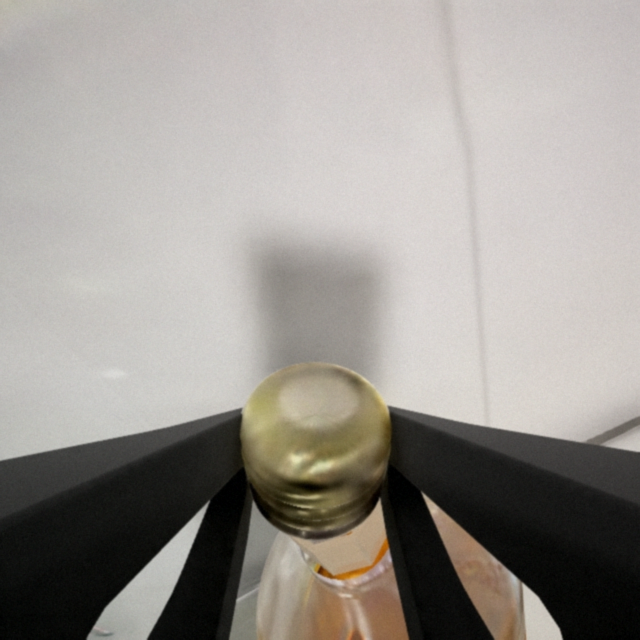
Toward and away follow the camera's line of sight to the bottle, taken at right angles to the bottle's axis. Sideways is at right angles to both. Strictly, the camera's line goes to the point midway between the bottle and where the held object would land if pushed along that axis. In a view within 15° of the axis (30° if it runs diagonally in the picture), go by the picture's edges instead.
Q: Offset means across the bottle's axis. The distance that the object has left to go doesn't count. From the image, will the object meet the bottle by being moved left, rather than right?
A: Yes
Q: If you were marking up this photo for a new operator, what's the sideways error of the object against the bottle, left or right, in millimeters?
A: Right, 1 mm
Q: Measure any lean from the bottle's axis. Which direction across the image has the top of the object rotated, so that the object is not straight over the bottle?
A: Right
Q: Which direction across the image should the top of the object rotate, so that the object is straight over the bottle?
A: Left
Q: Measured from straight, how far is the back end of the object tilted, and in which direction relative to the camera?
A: 12°, toward the camera
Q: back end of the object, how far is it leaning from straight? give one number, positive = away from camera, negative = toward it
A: -12°
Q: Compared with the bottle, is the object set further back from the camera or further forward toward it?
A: Further back
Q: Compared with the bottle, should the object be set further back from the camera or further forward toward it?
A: Further forward
